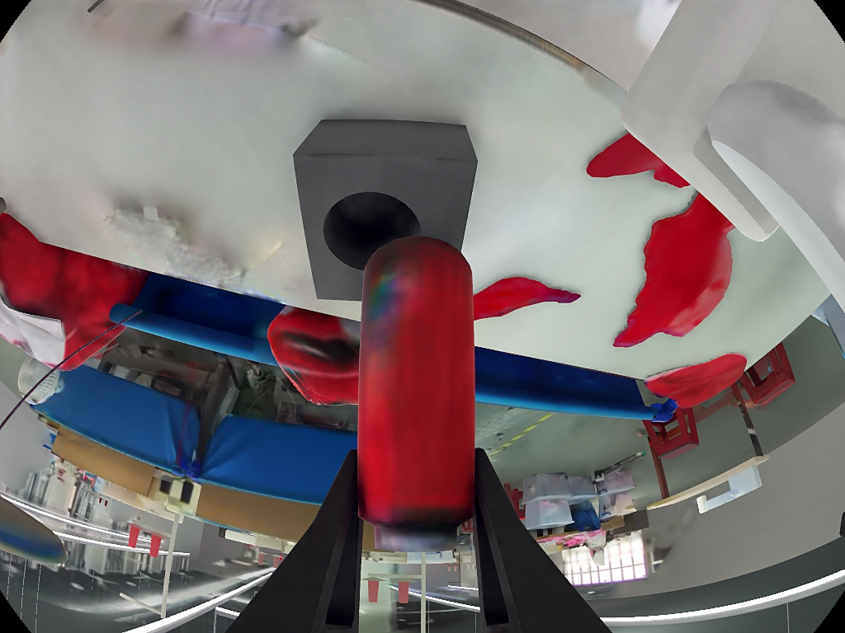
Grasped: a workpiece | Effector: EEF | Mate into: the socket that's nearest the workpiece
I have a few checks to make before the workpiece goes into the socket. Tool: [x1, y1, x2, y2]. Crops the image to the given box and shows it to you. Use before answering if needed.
[200, 113, 720, 633]
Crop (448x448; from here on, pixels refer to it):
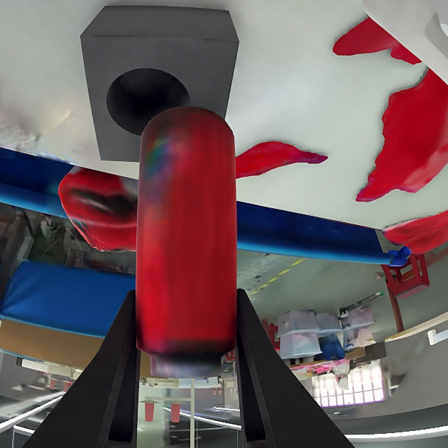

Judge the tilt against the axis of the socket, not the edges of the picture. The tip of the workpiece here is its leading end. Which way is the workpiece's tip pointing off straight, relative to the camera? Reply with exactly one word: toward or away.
toward

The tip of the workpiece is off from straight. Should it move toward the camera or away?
away

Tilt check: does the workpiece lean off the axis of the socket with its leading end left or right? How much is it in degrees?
Left, 1°

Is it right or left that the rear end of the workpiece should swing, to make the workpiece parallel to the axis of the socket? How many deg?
Left, 1°

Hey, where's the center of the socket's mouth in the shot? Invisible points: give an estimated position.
[148, 105]

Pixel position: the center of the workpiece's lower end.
[187, 137]

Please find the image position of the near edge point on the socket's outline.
[150, 68]

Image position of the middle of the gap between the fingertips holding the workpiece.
[186, 296]

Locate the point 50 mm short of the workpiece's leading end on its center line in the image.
[186, 228]

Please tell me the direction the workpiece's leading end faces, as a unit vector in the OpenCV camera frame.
[0.00, -0.83, 0.55]

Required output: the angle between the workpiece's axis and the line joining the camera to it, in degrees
49°

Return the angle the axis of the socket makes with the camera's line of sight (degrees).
37°

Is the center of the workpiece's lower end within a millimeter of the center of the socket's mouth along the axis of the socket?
No

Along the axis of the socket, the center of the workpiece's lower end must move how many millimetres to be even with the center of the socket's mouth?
24 mm

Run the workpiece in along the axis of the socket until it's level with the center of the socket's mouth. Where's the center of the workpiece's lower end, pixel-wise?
[188, 109]

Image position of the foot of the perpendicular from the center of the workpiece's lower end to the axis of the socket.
[142, 133]
